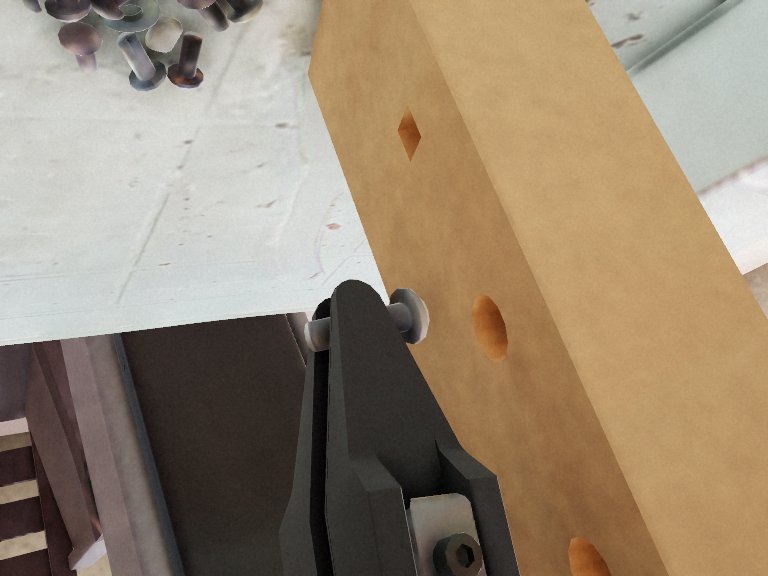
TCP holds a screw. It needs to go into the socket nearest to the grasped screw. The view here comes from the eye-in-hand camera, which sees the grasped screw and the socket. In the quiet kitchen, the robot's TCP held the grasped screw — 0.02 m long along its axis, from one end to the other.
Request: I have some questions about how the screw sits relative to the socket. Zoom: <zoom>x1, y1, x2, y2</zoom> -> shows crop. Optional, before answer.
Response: <zoom>210, 150, 560, 500</zoom>
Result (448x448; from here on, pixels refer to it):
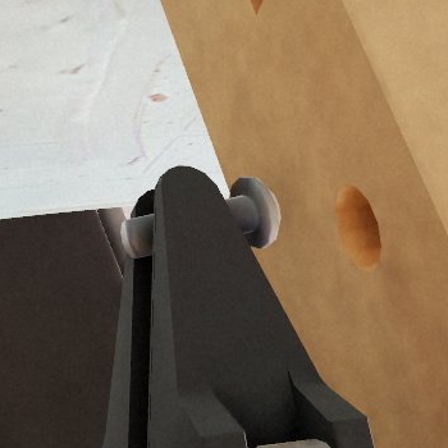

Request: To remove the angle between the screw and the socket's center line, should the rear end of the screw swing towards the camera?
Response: No

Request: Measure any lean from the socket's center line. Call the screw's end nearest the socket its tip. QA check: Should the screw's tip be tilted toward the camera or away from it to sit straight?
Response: The tip should be tilted 13° toward the camera.
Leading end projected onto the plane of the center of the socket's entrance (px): (349, 191)
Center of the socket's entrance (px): (357, 228)
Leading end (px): (265, 209)
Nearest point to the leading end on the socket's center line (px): (273, 247)
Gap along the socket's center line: 13 mm
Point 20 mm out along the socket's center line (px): (220, 259)
